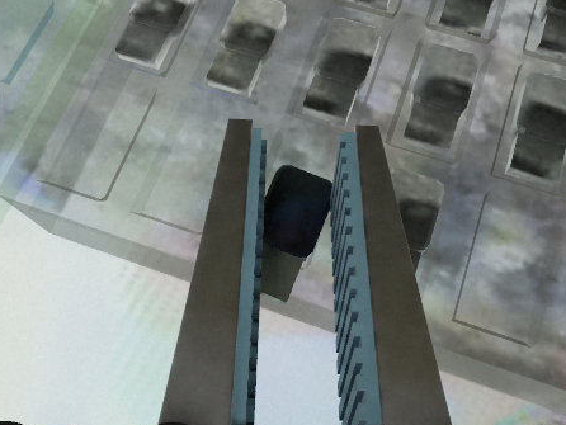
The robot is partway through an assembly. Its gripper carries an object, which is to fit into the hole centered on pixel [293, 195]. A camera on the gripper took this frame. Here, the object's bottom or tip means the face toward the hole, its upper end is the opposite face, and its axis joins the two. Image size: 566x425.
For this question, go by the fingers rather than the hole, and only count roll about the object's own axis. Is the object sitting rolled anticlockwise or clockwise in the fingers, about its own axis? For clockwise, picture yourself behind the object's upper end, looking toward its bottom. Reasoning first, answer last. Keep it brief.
Across its bottom, its midline runs from [256, 224] to [314, 248]
Square in the fingers, that would run from [253, 235] to [316, 237]
So it's rolled about 20° clockwise
Answer: Clockwise
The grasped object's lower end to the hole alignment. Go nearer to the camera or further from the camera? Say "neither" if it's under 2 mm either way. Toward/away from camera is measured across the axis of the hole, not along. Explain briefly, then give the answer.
Bottom at [285, 236], hole at [293, 195]
Gap along the axis ≈ 7.7 mm
Pushed straight in, it lands at [286, 245]
Its miss has a component of 49.2 px nearer to the camera
Scale that way ≈ 3.88 px/mm
Offset = 49.2 / 3.88 = 12.7 mm
Answer: Further
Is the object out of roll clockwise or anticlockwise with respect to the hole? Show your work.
Across its bottom, its midline runs from [256, 224] to [314, 248]
Matched to the hole, that would run from [255, 226] to [314, 247]
So it's rolled about 2° clockwise
Answer: Clockwise
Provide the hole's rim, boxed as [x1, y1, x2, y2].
[231, 125, 351, 272]
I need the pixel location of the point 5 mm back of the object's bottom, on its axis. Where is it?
[285, 231]
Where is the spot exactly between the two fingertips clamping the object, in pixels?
[300, 175]
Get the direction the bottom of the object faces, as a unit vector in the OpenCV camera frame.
[-0.03, 0.29, 0.96]
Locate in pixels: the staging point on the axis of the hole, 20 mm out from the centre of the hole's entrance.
[290, 163]
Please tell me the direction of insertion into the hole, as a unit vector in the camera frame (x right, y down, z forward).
[0.03, 0.35, 0.94]
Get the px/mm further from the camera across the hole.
3.8
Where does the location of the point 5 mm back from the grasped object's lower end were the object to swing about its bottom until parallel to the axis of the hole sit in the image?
[284, 230]
